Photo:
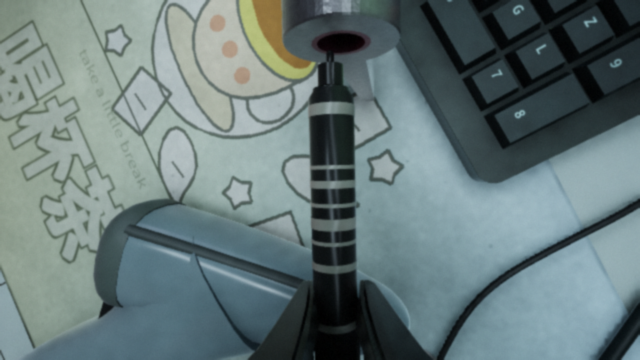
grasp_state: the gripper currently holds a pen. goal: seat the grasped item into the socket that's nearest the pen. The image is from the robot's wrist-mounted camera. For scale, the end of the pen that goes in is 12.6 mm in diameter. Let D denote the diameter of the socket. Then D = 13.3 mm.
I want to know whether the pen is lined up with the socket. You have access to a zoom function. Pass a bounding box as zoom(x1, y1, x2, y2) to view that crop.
zoom(250, 0, 460, 210)
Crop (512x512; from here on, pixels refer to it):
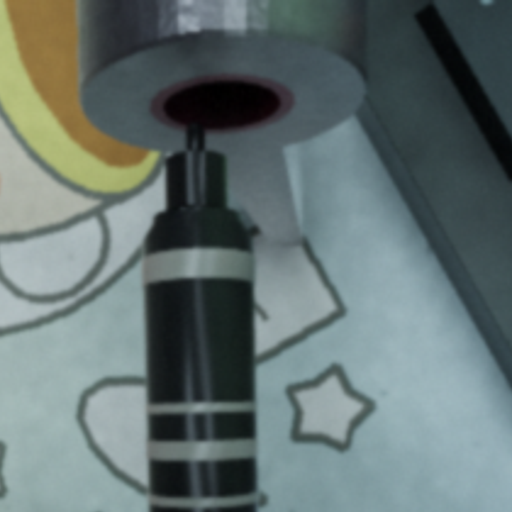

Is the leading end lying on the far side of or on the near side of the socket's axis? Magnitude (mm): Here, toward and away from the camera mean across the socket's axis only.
3.0 mm to the near side

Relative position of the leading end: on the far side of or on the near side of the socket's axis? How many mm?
3.0 mm to the near side

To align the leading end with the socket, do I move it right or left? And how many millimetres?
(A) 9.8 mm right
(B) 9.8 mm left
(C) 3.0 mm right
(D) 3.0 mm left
C
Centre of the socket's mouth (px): (221, 106)
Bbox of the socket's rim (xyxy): [163, 81, 280, 129]
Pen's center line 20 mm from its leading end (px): (198, 303)
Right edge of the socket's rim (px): (280, 104)
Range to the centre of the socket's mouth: 9.6 cm
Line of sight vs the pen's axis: 70°
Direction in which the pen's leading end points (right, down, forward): [-0.02, -1.00, -0.04]

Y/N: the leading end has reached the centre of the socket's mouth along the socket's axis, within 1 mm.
No
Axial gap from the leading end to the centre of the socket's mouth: 2.8 mm
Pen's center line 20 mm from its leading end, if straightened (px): (198, 303)
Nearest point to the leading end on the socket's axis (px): (222, 131)
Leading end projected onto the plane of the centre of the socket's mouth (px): (194, 96)
